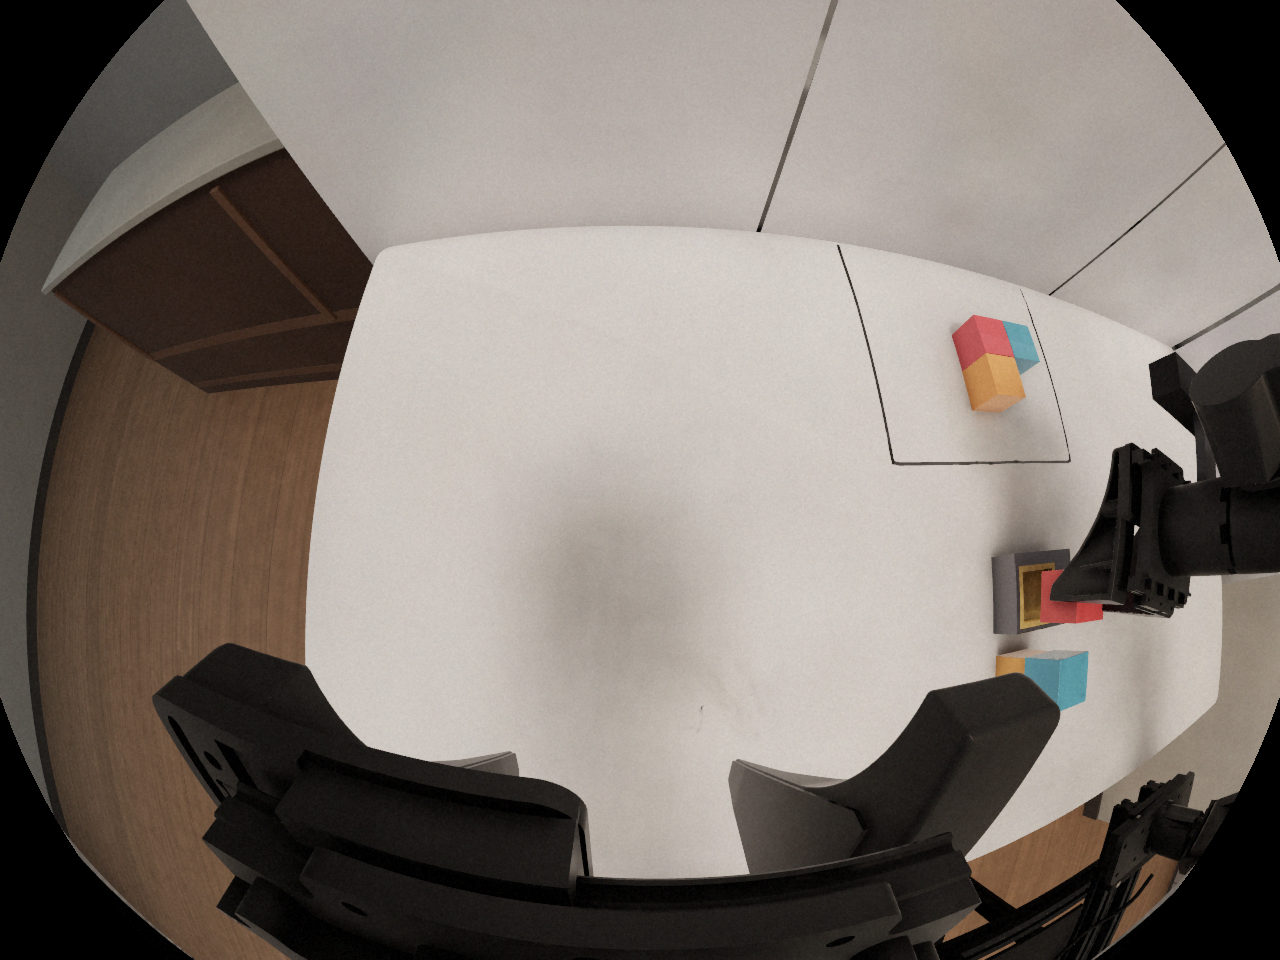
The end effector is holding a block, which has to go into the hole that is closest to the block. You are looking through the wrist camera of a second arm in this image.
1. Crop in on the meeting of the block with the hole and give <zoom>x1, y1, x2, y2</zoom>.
<zoom>990, 520, 1110, 640</zoom>
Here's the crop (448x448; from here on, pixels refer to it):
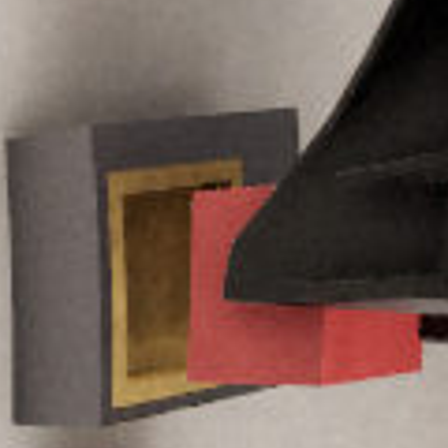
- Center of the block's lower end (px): (244, 283)
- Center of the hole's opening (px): (182, 279)
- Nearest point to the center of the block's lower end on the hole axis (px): (244, 274)
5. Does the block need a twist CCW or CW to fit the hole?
It needs a 3° twist CCW.
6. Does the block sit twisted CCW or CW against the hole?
It sits twisted 3° CW.
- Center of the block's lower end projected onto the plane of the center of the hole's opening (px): (182, 288)
